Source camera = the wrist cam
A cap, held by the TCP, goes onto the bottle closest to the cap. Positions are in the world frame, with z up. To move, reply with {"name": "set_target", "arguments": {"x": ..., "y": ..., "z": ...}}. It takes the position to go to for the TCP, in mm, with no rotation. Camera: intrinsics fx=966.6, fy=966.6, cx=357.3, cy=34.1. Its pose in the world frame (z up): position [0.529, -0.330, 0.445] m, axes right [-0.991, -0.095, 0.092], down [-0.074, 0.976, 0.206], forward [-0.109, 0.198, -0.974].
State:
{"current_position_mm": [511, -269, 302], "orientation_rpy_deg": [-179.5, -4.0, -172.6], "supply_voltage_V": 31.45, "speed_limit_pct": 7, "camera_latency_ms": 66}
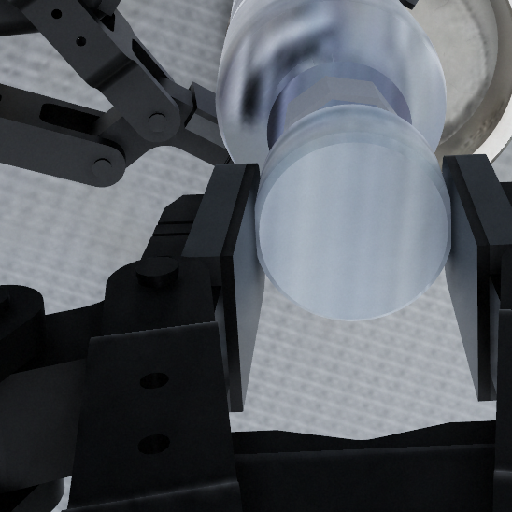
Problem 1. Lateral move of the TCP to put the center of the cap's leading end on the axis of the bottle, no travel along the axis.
{"name": "set_target", "arguments": {"x": 509, "y": -266, "z": 302}}
